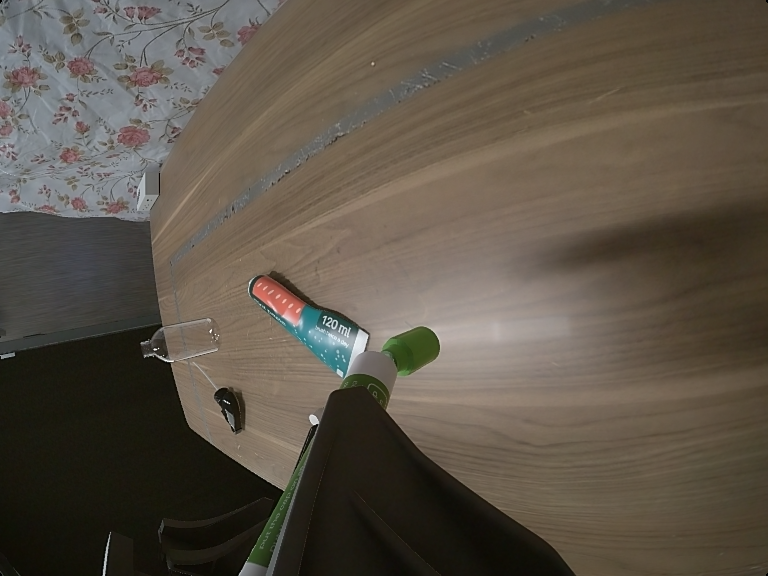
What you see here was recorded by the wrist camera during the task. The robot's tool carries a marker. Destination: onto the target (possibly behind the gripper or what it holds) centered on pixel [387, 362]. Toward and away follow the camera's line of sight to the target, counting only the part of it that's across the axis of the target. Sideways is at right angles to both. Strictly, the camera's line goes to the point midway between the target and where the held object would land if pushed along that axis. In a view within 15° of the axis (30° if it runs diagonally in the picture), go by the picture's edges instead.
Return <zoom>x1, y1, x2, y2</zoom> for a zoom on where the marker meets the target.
<zoom>330, 320, 430, 420</zoom>
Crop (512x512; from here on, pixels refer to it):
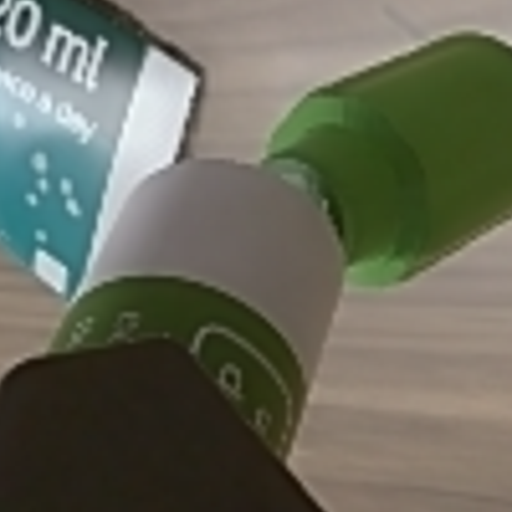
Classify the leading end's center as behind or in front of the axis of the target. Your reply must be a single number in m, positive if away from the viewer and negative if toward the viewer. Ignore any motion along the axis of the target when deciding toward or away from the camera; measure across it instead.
-0.0001
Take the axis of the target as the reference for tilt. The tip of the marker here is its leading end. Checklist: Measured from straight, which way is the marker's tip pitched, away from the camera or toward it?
The tip is pitched 12° away from the camera.
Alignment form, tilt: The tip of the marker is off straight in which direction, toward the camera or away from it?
The tip is off straight by 12° away from the camera.
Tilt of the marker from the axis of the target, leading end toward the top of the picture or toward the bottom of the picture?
Up
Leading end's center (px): (232, 249)
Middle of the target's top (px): (294, 217)
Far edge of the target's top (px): (249, 239)
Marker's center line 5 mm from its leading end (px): (214, 291)
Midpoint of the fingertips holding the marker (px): (20, 455)
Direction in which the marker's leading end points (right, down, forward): [0.23, -0.41, 0.88]
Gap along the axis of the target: 0.0077 m
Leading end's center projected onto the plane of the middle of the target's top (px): (296, 218)
